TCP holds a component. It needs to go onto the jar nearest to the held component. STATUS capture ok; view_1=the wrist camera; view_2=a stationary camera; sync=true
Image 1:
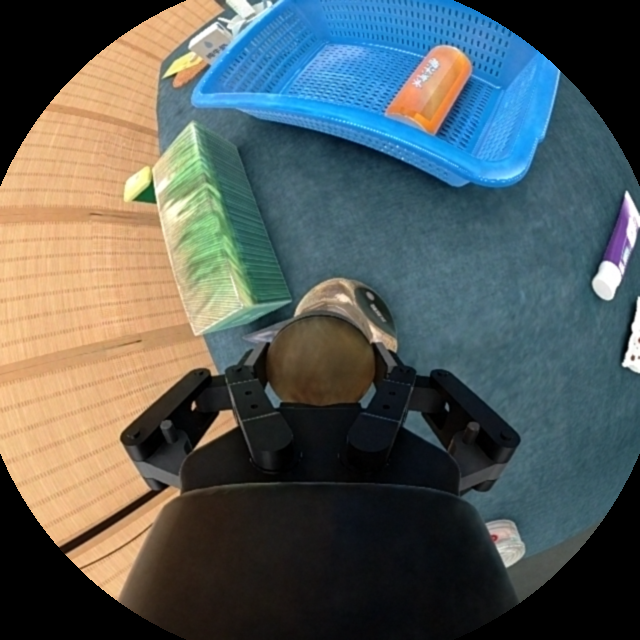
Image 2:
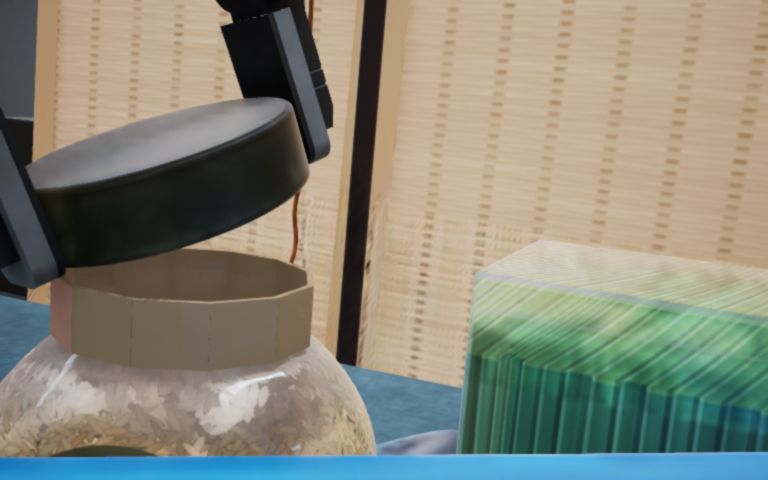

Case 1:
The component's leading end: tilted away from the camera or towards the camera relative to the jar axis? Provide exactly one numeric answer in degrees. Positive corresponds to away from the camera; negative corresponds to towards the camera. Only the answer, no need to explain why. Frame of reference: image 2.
+7
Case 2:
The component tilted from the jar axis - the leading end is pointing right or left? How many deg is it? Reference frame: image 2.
19 degrees right
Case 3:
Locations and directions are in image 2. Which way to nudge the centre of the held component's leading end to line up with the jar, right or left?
Right
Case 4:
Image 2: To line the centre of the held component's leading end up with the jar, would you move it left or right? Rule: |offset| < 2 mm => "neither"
Right
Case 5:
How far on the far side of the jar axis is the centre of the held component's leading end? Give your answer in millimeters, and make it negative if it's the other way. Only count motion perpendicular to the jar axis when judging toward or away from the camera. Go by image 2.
+7.0
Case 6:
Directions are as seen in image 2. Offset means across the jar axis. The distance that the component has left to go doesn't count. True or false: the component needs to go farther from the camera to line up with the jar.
False
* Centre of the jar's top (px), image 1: (327,343)
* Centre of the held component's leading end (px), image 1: (320,359)
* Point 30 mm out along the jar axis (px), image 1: (311,355)
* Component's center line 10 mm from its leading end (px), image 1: (320,365)
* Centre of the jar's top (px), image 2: (188,271)
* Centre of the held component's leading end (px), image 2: (175,209)
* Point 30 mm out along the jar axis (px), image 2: (193,140)
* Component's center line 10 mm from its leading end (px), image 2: (162,169)
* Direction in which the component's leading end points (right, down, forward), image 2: [0.23, 0.91, 0.34]
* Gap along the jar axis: 13.2 mm
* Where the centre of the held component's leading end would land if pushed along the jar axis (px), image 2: (173,264)
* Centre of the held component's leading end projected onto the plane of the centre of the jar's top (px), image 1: (327,354)
